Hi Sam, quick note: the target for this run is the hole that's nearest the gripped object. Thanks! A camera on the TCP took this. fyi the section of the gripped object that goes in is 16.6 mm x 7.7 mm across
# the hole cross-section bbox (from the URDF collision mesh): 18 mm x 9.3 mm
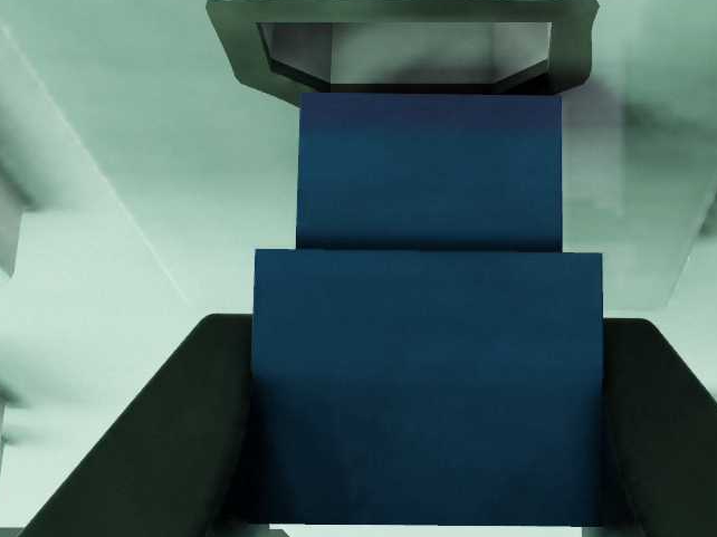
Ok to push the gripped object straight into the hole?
Not yet. Swing the gripped object's tail end 9.7° toward the viewer, pivoting on its leading end. Move the gripped object 2 mm to the left and 2 mm toward the viewer. Then slide it straight in.

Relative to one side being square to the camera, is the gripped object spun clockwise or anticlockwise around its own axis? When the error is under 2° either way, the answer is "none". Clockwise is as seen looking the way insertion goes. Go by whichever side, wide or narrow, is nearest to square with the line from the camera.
none

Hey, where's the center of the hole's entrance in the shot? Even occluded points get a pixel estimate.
(405, 61)

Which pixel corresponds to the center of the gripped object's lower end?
(431, 111)

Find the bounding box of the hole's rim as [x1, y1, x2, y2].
[260, 23, 548, 94]

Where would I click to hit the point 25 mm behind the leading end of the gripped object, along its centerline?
(426, 495)

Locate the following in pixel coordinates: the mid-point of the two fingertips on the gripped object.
(451, 345)

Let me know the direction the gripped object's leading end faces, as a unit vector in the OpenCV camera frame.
[0.01, -0.98, 0.18]

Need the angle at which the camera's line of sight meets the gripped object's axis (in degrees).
73.4°

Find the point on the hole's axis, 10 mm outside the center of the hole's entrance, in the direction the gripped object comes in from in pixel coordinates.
(401, 202)

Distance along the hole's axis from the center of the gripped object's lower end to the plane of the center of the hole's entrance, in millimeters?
3 mm

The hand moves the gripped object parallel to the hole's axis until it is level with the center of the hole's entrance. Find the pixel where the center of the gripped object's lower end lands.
(431, 75)

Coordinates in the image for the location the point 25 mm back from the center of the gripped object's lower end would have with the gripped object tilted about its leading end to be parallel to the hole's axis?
(425, 489)
